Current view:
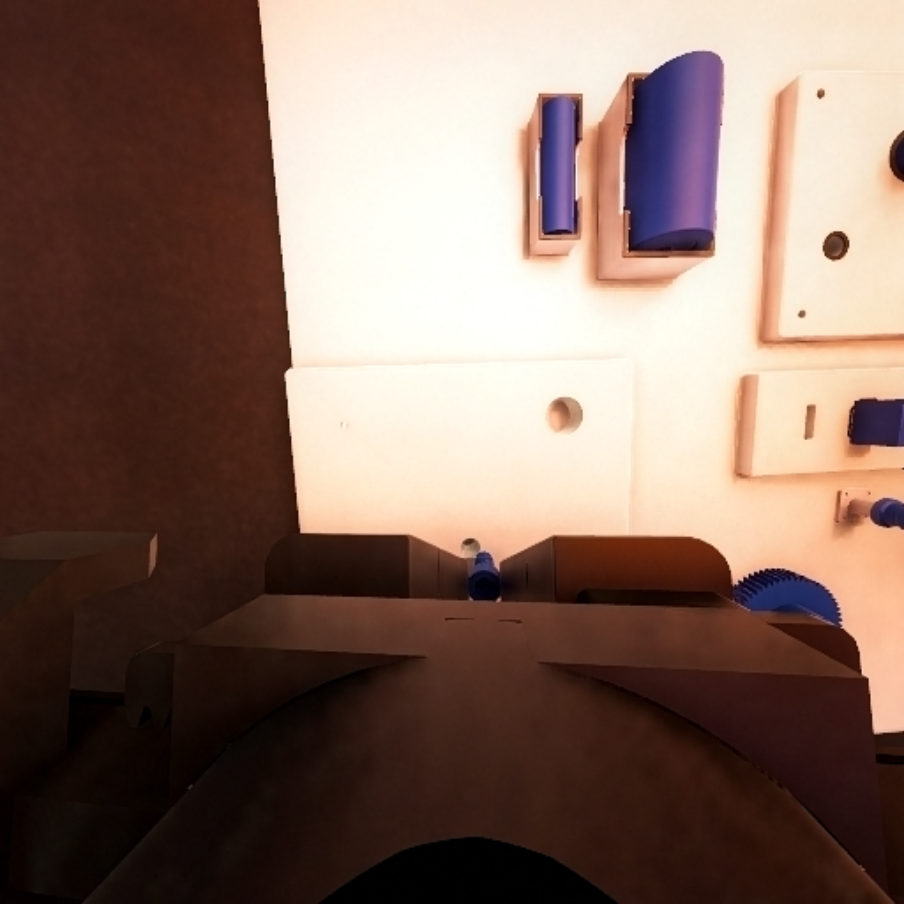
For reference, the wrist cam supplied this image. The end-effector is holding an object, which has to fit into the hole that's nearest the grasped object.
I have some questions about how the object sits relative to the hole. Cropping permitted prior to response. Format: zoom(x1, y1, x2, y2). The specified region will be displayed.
zoom(400, 480, 580, 660)
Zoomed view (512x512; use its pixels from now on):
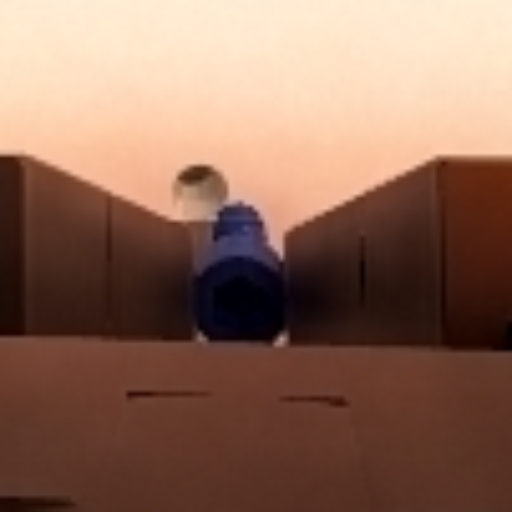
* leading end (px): [239, 227]
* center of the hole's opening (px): [199, 192]
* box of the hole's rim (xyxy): [171, 165, 227, 219]
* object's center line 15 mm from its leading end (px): [239, 264]
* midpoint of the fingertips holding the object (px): [246, 266]
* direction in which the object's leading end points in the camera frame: [0.10, 0.00, 1.00]
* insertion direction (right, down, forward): [-0.06, -0.11, 0.99]
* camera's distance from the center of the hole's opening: 15.1 cm
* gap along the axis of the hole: 3.7 mm
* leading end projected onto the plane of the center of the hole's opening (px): [236, 217]
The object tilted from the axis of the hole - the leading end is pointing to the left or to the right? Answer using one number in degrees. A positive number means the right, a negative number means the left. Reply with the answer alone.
7
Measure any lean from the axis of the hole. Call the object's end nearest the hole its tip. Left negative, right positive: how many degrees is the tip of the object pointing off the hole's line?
7°
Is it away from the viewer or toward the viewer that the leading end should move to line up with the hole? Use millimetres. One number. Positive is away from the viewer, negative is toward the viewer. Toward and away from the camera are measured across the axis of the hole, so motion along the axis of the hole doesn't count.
-5.9
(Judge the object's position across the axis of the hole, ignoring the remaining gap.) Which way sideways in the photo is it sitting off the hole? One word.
right
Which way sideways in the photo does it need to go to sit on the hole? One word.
left
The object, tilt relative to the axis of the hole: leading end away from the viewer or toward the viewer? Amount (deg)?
9° away
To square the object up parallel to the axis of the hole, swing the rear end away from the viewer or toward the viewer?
away
